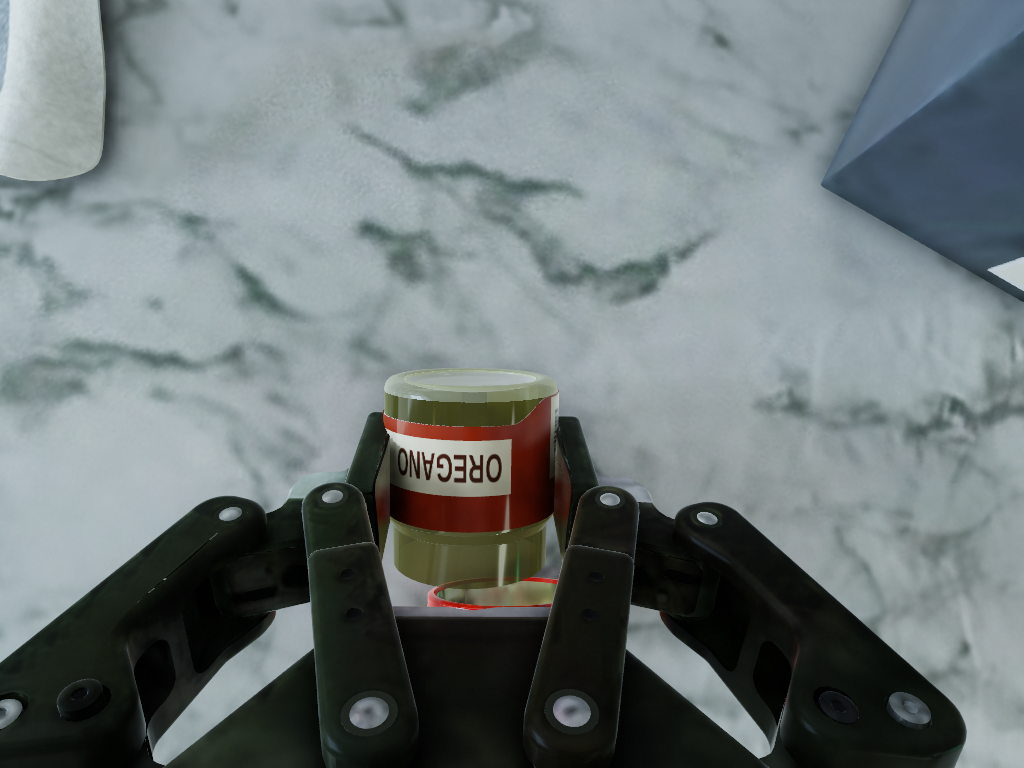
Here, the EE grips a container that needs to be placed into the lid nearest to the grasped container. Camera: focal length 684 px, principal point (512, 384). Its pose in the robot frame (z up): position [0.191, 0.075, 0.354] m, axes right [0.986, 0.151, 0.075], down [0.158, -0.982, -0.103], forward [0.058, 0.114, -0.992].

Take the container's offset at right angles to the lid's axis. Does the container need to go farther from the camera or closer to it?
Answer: Farther from the camera, by 5.3 mm.

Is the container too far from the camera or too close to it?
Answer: Too close to the camera, by 5.3 mm.

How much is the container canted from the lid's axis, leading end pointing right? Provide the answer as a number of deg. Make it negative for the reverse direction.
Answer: -1

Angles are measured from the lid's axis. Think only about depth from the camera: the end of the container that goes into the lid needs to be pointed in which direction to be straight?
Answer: Toward the camera

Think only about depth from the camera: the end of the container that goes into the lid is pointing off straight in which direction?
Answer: Away from the camera

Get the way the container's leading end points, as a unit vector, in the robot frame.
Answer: [0.15, -0.96, -0.24]

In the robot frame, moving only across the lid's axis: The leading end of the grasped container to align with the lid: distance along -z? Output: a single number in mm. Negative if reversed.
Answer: +4.9

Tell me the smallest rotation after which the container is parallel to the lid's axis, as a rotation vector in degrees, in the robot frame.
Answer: [-13, -2, 0]
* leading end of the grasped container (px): (470, 557)
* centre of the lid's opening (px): (508, 590)
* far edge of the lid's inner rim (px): (506, 577)
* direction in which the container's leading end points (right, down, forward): [-0.01, 0.99, 0.14]
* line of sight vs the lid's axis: 79 degrees
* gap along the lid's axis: 9.9 mm
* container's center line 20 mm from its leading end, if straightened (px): (469, 481)
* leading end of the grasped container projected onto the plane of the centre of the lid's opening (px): (470, 595)
